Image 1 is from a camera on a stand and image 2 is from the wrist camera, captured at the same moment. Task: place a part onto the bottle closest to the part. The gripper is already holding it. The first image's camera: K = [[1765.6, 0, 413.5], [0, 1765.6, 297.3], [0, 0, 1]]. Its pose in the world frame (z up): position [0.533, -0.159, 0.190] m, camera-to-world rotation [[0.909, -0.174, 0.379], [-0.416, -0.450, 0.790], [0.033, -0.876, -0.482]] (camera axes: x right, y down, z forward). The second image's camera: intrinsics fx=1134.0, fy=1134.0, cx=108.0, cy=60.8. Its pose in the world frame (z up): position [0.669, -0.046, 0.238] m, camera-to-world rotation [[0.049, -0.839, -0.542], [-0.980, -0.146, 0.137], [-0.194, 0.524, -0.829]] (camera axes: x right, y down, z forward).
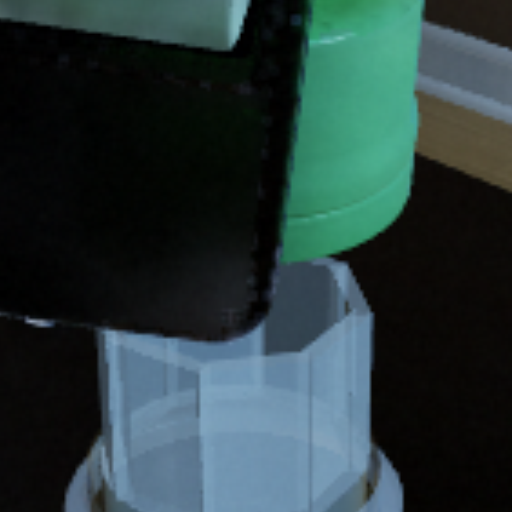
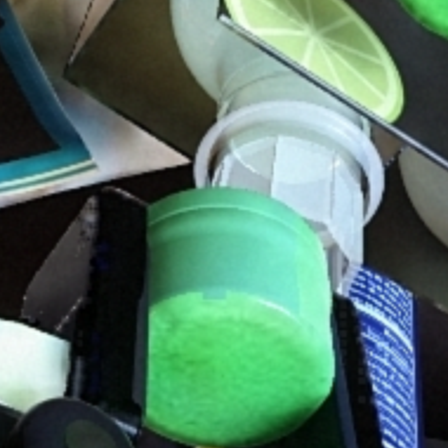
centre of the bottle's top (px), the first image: (231, 300)
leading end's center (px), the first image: (241, 172)
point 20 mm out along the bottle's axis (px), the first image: (226, 44)
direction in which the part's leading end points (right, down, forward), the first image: [-0.09, 0.82, 0.57]
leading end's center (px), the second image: (219, 269)
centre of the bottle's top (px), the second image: (278, 263)
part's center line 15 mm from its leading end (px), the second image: (219, 361)
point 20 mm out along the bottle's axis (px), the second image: (266, 381)
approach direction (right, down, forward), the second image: [0.19, -0.52, 0.83]
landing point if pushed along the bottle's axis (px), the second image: (225, 233)
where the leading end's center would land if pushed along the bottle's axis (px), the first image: (242, 251)
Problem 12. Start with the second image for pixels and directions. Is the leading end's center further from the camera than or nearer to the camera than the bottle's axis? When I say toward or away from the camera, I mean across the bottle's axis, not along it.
nearer
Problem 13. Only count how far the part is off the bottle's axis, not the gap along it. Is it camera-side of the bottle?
Yes.
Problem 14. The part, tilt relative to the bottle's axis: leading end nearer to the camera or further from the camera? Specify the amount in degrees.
0 deg
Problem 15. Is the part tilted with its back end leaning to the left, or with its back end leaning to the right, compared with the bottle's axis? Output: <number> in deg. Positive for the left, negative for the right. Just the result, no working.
-7
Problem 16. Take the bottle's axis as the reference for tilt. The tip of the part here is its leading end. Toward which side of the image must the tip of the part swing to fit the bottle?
Right
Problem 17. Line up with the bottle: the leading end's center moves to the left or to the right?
right
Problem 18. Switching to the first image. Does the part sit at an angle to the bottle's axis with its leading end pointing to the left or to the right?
left
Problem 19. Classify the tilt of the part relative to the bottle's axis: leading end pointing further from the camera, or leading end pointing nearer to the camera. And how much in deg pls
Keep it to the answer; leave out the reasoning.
further, 6 deg
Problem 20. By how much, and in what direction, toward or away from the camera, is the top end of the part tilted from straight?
6° toward the camera
